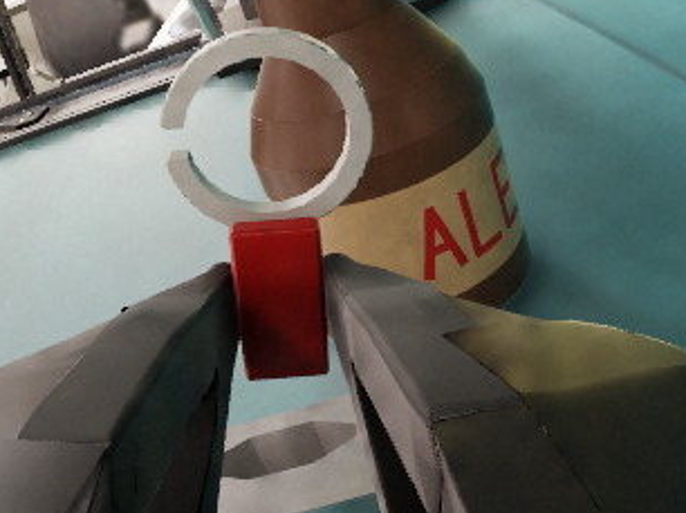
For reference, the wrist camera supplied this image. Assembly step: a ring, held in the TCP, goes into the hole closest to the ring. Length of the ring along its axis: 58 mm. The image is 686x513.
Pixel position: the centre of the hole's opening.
(280, 450)
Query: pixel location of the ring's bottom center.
(287, 362)
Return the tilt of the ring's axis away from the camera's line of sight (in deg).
54
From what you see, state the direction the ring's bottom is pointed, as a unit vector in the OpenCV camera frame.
[0.07, 0.95, 0.31]
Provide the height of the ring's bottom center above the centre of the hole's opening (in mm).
18.6
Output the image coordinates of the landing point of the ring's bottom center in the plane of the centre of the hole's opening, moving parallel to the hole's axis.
(321, 439)
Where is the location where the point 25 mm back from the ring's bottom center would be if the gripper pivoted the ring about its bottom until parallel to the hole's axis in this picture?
(234, 240)
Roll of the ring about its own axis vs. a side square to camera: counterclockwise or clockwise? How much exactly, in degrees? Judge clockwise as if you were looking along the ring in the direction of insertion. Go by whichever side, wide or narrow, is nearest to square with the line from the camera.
1 deg clockwise
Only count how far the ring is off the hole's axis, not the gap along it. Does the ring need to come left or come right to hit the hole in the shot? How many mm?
Left, 7.6 mm
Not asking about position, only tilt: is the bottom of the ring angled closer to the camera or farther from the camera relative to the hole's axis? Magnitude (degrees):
6 deg farther
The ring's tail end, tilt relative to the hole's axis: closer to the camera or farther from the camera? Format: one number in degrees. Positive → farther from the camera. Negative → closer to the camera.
-6
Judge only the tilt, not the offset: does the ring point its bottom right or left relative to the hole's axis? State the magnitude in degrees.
14 deg left
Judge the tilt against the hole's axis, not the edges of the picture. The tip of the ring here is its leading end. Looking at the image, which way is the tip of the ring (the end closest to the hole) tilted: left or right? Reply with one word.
left
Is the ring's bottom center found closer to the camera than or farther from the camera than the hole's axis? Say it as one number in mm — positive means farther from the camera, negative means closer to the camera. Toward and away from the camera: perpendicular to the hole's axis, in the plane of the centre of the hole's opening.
-2.2
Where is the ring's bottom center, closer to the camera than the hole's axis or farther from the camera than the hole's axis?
Closer
